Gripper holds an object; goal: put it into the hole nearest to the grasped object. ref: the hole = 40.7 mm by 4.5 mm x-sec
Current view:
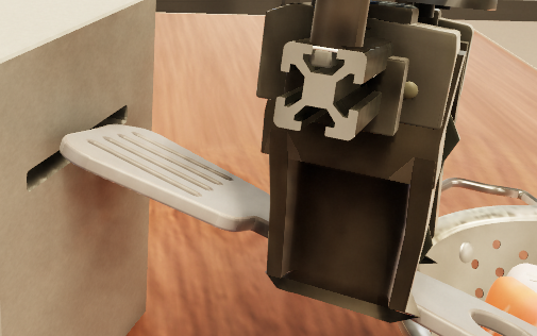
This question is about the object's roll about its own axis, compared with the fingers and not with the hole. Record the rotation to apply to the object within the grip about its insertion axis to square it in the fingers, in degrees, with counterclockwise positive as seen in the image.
+5°
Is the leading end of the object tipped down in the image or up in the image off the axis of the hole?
up
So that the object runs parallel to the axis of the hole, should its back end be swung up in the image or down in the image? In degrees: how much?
12 degrees up
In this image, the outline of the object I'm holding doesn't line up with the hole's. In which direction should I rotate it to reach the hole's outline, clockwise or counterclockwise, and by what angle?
Counterclockwise, 17°.
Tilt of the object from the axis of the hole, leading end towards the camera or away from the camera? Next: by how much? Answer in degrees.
4 degrees towards
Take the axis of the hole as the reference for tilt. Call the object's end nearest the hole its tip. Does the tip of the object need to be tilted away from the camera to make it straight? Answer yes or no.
yes
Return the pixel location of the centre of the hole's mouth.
[82, 144]
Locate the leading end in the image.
[89, 132]
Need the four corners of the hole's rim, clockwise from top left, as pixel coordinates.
[26, 172], [127, 103], [127, 121], [27, 193]
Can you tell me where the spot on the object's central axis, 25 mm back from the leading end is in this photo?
[191, 182]
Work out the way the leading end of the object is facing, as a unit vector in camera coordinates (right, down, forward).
[-0.85, -0.38, 0.35]
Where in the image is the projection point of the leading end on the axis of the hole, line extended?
[84, 144]
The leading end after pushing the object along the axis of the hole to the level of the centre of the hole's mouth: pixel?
[86, 131]
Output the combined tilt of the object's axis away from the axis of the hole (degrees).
13
